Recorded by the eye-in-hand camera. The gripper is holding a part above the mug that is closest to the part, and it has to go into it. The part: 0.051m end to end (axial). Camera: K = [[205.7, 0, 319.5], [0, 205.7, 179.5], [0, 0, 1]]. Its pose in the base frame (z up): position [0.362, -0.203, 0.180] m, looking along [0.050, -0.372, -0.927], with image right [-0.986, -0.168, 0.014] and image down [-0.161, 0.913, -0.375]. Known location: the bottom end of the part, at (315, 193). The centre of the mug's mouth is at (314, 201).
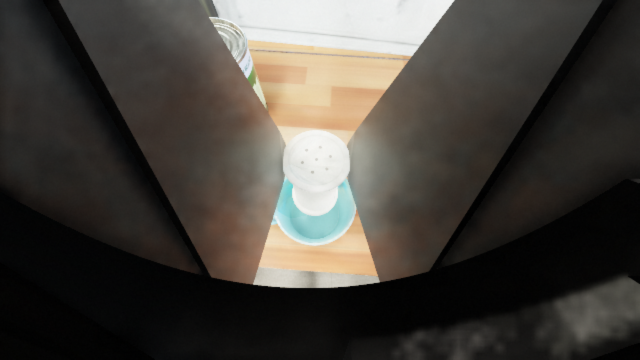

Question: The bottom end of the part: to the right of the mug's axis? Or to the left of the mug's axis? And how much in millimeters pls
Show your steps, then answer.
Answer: Bottom at (315, 193), mug at (314, 201)
Gap along the axis ≈ 10.3 mm
Pushed straight in, it lands at (315, 198)
Its miss has a component of 0.4 px to the right
Scale that way ≈ 1.42 px/mm
Offset = 0.4 / 1.42 = 0.3 mm
=> 0.3 mm right
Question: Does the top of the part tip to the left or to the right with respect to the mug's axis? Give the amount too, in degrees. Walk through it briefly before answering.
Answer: Bottom at (315, 193)
50 mm back along its center line: (316, 159)
If it were straight, that would be at (314, 158)
The difference has a component of 2.3 px to the right
At about 2.29 px/mm, that's 2.3 / 2.29 = 1.0 mm
Its top leans asin(1.0 / 50) = 1° that way, so its bottom points to the left
=> 1 deg right
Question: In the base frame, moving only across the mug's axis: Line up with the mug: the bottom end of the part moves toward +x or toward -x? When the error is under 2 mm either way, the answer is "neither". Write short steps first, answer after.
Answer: Move to the right ≈ -0.3 mm, along [-0.98, -0.20, 0.00]
Move further from the camera ≈ -2.3 mm, along [0.20, -0.98, 0.00]
x: -0.3 × -0.98 + -2.3 × 0.2 = -0.2 mm
=> neither
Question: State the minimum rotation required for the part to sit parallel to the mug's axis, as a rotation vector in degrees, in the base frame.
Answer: [1, 1, 0]
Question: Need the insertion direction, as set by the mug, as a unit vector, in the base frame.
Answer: [0.00, 0.00, -1.00]
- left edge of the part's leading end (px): (292, 194)
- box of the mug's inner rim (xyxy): [275, 166, 354, 242]
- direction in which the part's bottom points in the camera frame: [-0.03, 0.36, 0.93]
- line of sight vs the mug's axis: 16 deg
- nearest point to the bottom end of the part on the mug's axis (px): (314, 197)
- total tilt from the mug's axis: 1 deg
